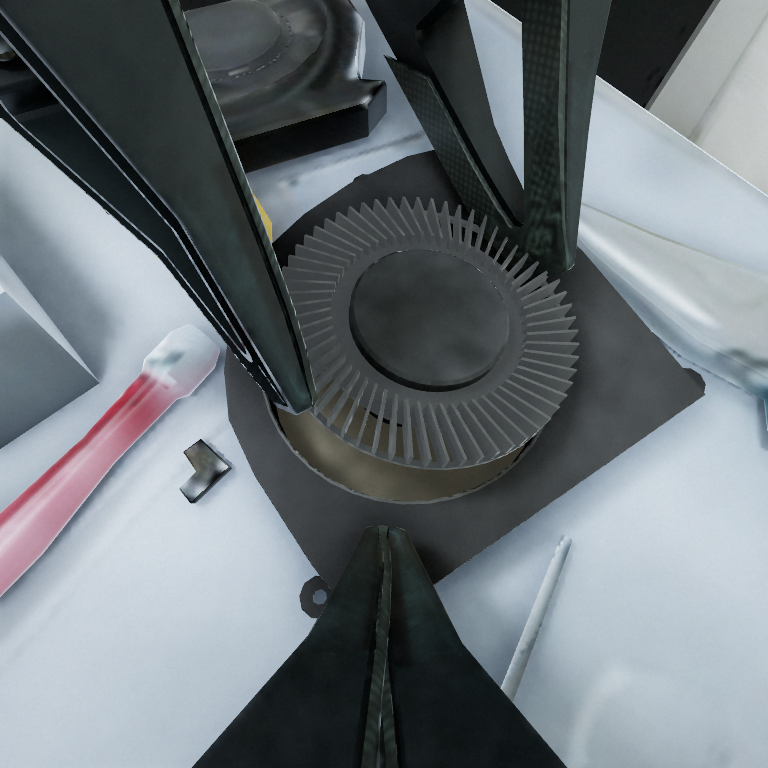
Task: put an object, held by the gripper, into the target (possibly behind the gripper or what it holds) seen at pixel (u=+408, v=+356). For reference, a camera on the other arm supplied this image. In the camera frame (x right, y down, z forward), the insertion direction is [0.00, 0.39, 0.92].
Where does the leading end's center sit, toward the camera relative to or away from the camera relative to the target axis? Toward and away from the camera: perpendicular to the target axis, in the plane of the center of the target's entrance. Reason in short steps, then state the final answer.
Leading end at [425, 326], target at [408, 356]
Gap along the axis ≈ 8.1 mm
Pushed straight in, it lands at [423, 344]
Its miss has a component of 13.2 px away from the camera
Scale that way ≈ 4.27 px/mm
Offset = 13.2 / 4.27 = 3.1 mm
Answer: Away
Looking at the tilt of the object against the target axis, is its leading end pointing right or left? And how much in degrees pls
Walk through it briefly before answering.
Leading end at [425, 326]
10 mm back along its center line: [437, 296]
If it were straight, that would be at [429, 299]
The difference has a component of 7.5 px right
At about 5.52 px/mm, that's 7.5 / 5.52 = 1.4 mm
Its tail end leans asin(1.4 / 10) = 8° that way, so its leading end points left
Answer: 8° left
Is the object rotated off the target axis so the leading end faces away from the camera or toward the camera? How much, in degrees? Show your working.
If it were straight, the object would be seen about 29° from end-on
It's seen about 35° from end-on
Its tail end leans 35 - 29 = 6° away from the camera, so its leading end points toward the camera
Answer: 6° toward
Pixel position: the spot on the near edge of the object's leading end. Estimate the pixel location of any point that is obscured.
[412, 467]
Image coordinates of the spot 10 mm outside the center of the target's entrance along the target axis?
[410, 333]
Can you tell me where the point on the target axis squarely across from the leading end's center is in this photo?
[410, 338]
